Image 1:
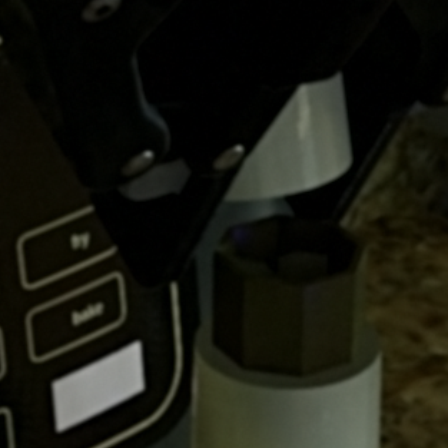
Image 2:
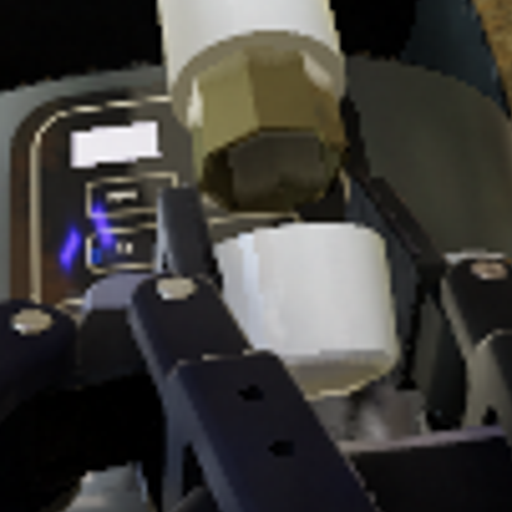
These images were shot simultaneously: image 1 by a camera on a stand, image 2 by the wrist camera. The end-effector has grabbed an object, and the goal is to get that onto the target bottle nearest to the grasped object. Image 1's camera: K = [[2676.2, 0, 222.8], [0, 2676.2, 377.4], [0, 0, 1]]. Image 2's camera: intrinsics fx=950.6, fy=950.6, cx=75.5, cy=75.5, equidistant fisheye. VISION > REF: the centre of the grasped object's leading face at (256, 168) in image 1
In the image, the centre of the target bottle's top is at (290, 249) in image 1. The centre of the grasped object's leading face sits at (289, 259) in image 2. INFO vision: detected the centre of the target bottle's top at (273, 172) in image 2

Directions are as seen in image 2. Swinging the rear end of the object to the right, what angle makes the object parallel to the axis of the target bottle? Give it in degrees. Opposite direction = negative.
+1.7
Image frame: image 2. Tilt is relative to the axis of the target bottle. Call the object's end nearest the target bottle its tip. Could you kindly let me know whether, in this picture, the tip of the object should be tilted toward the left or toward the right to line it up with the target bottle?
The tip should be tilted toward the left.
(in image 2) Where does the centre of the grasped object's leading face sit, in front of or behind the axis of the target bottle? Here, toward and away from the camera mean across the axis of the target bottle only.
Behind
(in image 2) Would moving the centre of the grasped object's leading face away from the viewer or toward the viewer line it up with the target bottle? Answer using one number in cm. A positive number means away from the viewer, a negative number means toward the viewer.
-0.73
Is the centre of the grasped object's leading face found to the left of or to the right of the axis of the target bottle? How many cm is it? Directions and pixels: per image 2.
0.03 cm right
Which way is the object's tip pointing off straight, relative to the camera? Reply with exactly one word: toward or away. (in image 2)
toward
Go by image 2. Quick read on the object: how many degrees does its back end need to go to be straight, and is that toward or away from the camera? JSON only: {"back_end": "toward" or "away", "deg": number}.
{"back_end": "toward", "deg": 11.2}
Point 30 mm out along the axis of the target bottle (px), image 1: (295, 80)
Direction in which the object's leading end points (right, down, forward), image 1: [0.12, 0.92, 0.37]
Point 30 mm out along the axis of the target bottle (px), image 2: (299, 339)
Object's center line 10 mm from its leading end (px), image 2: (296, 319)
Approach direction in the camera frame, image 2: [-0.01, -0.74, 0.67]
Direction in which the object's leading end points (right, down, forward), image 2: [-0.03, -0.86, 0.51]
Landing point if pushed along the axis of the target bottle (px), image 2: (279, 196)
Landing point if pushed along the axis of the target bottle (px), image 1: (255, 236)
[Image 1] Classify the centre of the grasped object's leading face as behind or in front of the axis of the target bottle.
Behind
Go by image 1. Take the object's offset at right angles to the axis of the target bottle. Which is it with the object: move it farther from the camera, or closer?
Move it closer to the camera, 4.4 mm.
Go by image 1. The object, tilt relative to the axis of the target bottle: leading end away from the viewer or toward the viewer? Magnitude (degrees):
8.6° toward
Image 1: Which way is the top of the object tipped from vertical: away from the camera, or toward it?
away
